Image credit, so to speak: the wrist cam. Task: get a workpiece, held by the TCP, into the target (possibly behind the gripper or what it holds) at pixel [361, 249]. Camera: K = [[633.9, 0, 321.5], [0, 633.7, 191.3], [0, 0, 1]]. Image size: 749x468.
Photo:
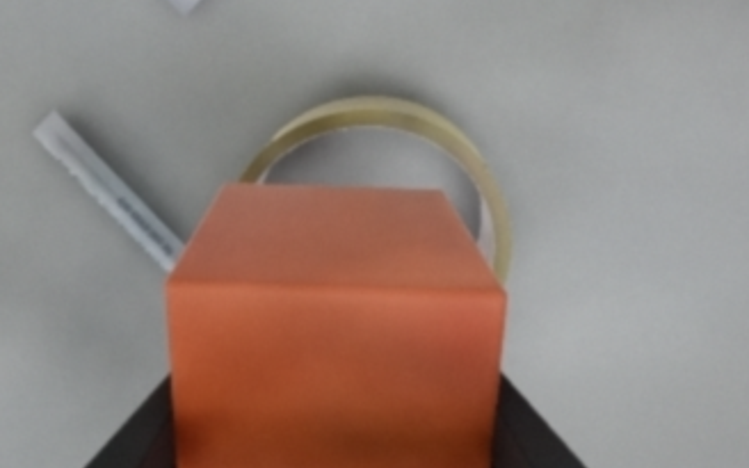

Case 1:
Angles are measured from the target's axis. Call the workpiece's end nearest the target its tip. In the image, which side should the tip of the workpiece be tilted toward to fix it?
Right
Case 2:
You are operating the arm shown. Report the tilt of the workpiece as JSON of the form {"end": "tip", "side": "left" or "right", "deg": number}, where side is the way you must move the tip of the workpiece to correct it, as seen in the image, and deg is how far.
{"end": "tip", "side": "right", "deg": 6}
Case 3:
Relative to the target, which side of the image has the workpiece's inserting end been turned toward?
Left
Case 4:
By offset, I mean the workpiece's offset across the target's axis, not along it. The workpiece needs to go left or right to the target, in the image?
Right
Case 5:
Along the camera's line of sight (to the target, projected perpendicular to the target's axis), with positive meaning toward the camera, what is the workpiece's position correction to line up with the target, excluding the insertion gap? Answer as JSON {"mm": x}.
{"mm": -8}
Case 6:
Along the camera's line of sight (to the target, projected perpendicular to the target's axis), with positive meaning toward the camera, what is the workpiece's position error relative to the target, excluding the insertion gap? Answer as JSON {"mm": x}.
{"mm": 8}
